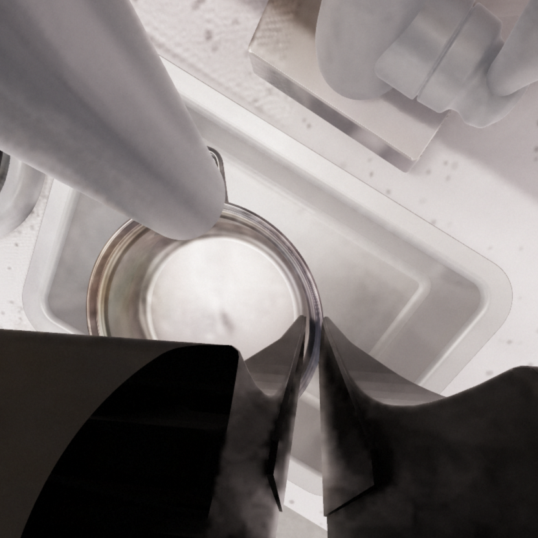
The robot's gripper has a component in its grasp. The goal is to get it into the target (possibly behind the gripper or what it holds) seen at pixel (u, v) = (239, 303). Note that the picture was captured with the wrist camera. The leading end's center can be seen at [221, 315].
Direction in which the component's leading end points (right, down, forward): [0.10, -0.24, 0.96]
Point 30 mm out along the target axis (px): [224, 314]
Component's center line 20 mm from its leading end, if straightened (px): [207, 326]
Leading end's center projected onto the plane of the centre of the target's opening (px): [239, 302]
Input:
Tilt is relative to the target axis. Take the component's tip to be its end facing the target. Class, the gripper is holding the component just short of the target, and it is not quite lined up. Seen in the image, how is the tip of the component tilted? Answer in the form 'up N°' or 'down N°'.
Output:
down 3°
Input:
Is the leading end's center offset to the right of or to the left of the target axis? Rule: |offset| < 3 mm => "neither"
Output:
neither
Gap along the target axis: 34.7 mm
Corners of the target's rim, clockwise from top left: [111, 52], [499, 292], [334, 487], [36, 312]
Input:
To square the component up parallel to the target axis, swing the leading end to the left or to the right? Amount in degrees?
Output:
3° right
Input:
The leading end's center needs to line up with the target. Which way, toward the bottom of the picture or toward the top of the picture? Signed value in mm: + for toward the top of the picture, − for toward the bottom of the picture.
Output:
-0.6
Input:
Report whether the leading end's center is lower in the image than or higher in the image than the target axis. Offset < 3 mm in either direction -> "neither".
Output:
neither
